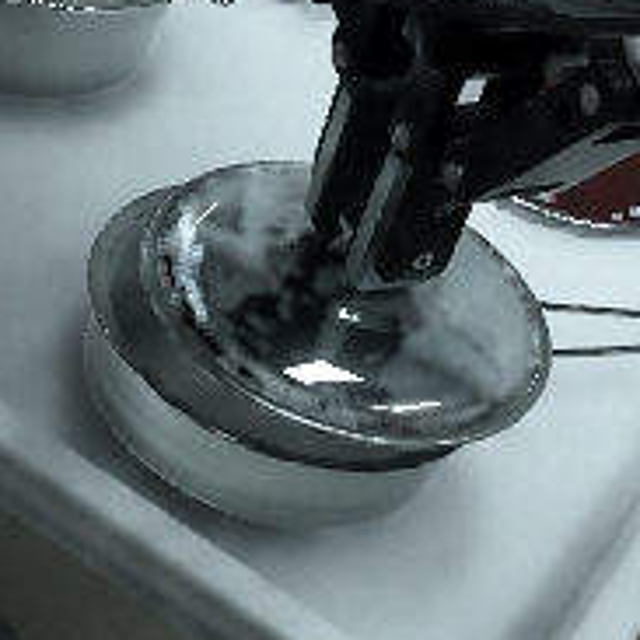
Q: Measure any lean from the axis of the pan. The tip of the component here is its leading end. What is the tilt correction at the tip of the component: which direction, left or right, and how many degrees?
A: Left, 2°
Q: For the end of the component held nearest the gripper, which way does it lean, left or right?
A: left
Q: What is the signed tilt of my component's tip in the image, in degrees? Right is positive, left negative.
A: 2°
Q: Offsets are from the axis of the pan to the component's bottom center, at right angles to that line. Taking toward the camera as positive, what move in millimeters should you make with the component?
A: -8.3 mm
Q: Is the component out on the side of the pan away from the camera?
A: No
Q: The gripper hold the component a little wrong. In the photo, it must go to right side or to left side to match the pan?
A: Left side
